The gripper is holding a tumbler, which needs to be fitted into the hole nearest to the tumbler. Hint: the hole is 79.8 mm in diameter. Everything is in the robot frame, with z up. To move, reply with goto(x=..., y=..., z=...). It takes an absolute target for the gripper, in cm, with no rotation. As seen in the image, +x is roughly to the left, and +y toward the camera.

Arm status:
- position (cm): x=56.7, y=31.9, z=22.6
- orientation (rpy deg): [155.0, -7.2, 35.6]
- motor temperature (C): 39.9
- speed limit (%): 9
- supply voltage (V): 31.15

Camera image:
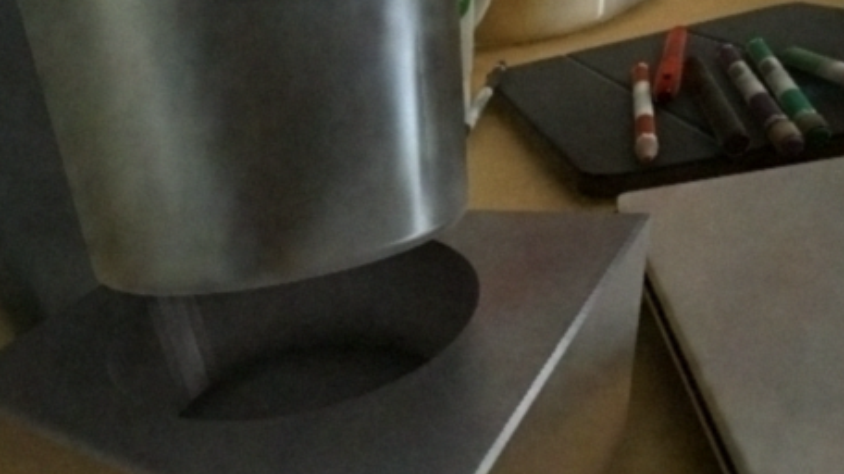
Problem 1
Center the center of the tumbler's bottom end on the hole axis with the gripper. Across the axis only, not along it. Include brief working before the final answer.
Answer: Now at x=56.7, y=31.9, z=22.6
Move by x=0.2, y=0.1, z=0.0
x: 56.7 + 0.2 = 56.9
y: 31.9 + 0.1 = 32.0
z: 22.6 + 0.0 = 22.6
Final answer: goto(x=56.9, y=32.0, z=22.6)

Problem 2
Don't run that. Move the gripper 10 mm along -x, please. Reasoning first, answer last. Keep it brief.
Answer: Now at x=56.7, y=31.9, z=22.6
Move by x=-1.0, y=0.0, z=0.0
x: 56.7 - 1.0 = 55.7
y: 31.9 + 0.0 = 31.9
z: 22.6 + 0.0 = 22.6
Final answer: goto(x=55.7, y=31.9, z=22.6)
